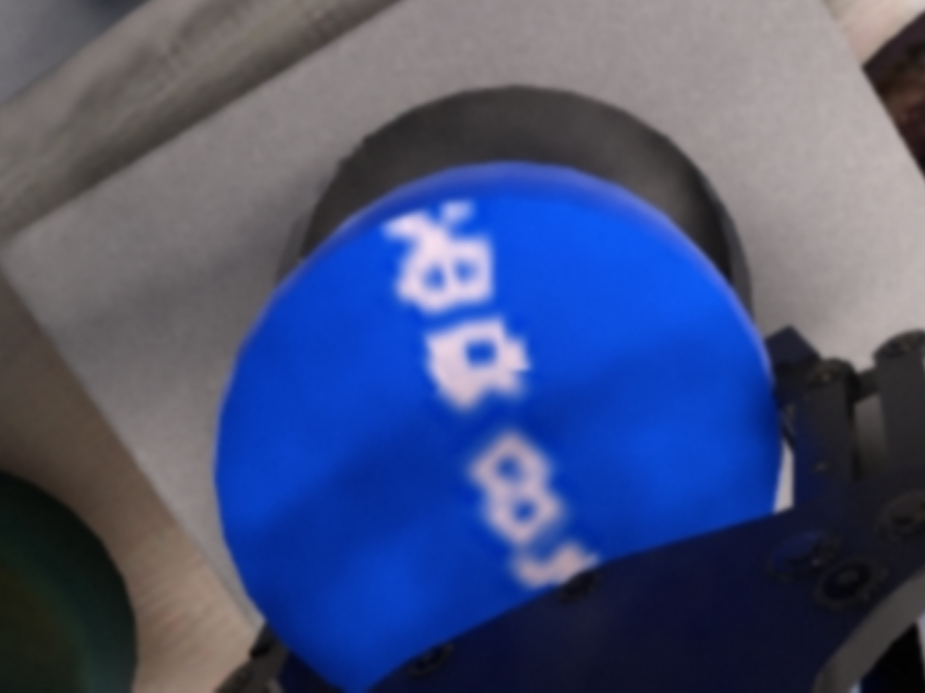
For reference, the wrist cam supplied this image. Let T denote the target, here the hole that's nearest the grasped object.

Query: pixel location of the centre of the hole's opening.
[516, 327]

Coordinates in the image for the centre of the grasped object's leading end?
[509, 400]

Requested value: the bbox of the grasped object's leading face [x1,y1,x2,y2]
[260, 162, 747, 626]

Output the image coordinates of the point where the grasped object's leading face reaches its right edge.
[749, 407]

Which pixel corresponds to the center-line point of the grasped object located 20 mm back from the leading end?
[505, 455]

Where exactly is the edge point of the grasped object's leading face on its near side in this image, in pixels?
[521, 158]

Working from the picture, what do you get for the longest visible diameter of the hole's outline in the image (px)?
488

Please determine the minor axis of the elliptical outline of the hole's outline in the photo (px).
470

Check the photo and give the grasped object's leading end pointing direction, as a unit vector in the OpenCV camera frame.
[-0.08, -0.12, 0.99]

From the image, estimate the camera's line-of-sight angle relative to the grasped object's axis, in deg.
21.0

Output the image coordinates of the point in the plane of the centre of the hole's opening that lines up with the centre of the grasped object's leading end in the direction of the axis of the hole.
[510, 376]

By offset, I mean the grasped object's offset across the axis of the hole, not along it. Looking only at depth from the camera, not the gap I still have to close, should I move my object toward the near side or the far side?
Toward the near side.

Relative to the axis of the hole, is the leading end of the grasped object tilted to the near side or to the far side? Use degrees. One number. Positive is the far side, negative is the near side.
-2.1
